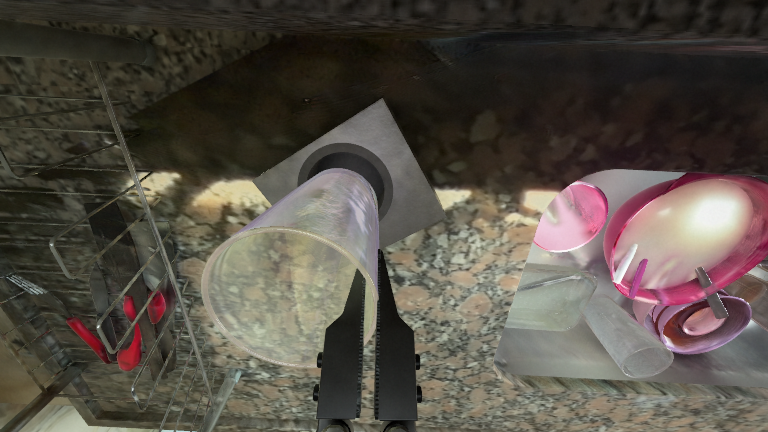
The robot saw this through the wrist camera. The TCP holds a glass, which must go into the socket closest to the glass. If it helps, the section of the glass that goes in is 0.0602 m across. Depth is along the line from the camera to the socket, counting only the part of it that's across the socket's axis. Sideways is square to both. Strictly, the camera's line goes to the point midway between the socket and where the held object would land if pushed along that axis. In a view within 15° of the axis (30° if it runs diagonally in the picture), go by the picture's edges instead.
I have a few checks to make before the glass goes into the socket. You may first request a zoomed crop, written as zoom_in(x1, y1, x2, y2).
zoom_in(230, 120, 480, 370)
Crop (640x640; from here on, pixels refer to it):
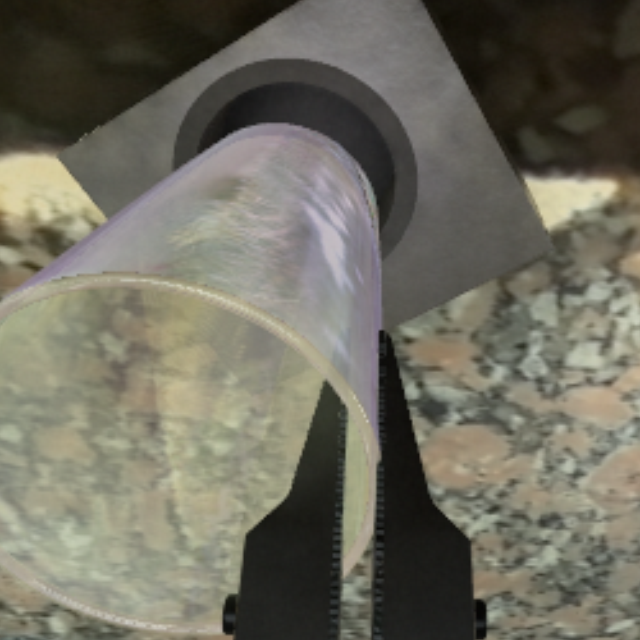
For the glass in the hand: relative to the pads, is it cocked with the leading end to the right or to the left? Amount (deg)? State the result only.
right, 3 degrees
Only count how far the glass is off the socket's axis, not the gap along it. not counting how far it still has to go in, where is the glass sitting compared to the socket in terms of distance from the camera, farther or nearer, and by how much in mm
farther, 4.7 mm
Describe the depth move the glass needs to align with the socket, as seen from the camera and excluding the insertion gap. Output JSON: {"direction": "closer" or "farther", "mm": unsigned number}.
{"direction": "closer", "mm": 4.7}
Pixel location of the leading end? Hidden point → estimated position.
(284, 213)
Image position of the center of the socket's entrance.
(295, 182)
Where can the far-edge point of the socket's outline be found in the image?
(261, 263)
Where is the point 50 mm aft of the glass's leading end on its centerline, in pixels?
(245, 292)
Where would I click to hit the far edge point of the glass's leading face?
(252, 288)
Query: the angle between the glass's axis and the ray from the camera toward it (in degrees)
24 degrees
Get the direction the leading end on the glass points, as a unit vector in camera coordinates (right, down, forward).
[0.03, -0.40, 0.91]
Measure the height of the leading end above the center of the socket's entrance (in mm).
13.9 mm
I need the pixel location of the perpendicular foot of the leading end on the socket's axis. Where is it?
(288, 199)
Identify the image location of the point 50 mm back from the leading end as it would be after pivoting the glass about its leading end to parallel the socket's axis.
(248, 298)
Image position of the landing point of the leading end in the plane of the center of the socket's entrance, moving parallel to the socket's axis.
(291, 196)
